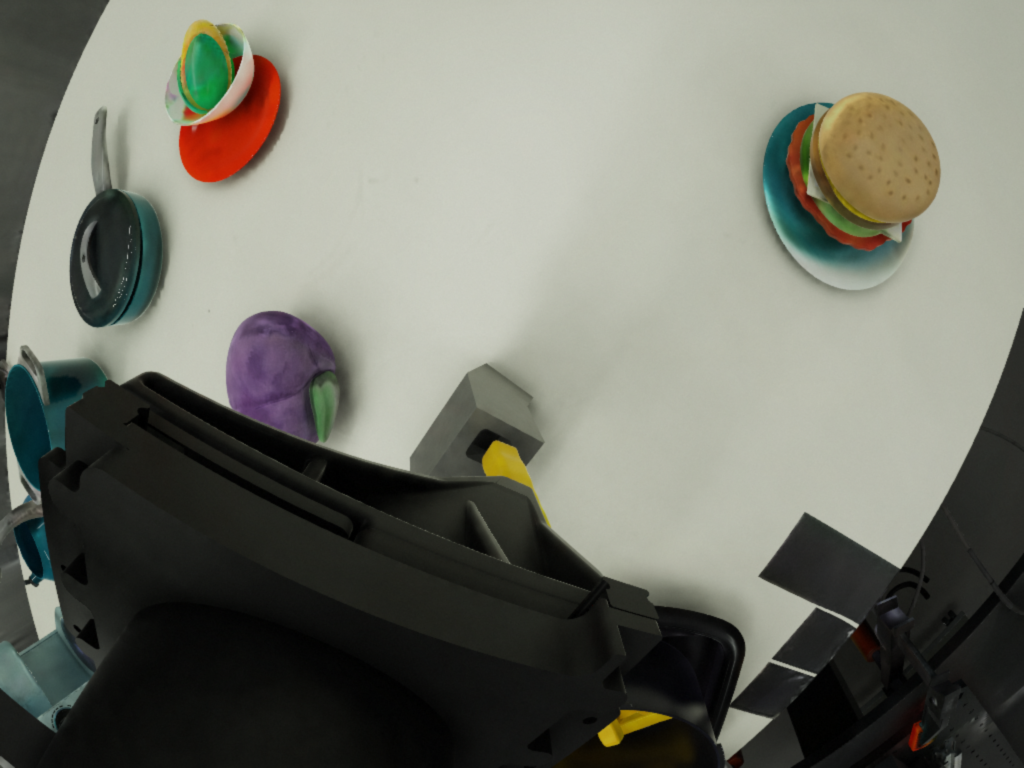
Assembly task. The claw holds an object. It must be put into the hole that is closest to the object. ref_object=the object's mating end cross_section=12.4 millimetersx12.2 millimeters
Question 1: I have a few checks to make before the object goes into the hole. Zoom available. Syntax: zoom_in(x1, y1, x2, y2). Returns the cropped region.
zoom_in(430, 370, 540, 480)
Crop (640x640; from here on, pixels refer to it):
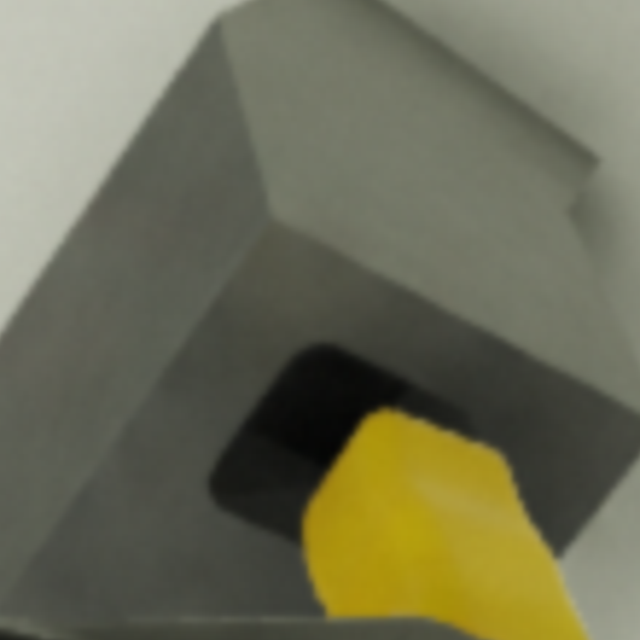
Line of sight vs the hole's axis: 33.1°
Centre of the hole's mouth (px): (341, 459)
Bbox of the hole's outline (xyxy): [191, 330, 490, 580]
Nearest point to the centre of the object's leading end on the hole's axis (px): (356, 513)
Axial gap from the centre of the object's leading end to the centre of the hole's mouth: 7.2 mm
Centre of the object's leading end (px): (399, 477)
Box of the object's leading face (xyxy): [295, 390, 503, 559]
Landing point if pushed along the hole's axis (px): (382, 424)
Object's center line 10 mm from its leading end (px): (427, 556)
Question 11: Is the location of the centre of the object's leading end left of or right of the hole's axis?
Right
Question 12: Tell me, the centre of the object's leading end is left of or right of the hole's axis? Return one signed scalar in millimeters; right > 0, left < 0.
3.6
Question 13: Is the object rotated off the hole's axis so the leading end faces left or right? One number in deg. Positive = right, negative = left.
-1.0
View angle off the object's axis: 34.3°
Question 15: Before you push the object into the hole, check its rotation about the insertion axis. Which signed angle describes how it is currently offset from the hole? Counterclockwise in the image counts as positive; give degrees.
+5.1°
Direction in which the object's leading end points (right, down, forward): [-0.21, -0.41, 0.89]
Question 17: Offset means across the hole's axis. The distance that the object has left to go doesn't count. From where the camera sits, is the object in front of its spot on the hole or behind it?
in front
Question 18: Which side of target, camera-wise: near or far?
Near.
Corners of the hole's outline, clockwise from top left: (310, 330), (490, 423), (371, 580), (191, 494)
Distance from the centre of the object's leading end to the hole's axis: 4.1 mm
